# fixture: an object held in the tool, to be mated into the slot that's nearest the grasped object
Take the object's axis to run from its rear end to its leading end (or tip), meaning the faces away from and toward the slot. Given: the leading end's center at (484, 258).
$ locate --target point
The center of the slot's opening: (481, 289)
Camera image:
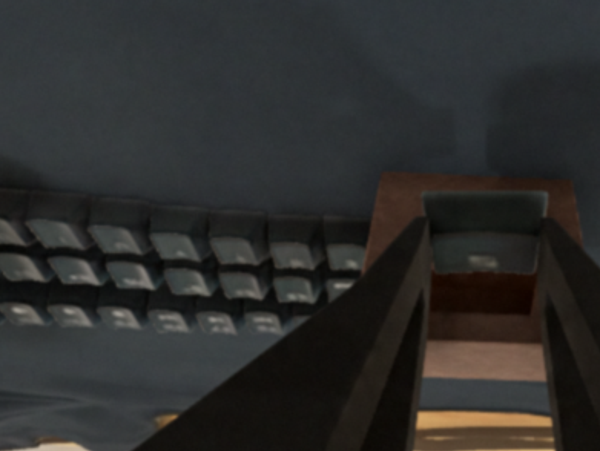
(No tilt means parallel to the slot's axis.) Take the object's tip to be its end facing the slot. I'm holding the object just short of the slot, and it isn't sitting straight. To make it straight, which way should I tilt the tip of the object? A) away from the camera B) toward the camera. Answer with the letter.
A

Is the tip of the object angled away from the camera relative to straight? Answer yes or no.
no

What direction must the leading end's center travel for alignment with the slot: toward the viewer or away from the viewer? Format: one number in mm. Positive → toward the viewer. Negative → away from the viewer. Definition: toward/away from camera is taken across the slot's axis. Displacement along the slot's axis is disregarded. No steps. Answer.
0.5

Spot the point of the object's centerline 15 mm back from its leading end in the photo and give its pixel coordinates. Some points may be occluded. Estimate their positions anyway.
(484, 214)

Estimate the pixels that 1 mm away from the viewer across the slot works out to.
3.7

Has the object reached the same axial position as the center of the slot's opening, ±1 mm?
no

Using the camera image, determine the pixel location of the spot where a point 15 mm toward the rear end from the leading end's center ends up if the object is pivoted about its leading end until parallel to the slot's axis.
(489, 218)

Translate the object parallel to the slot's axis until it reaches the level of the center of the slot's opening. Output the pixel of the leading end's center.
(481, 287)
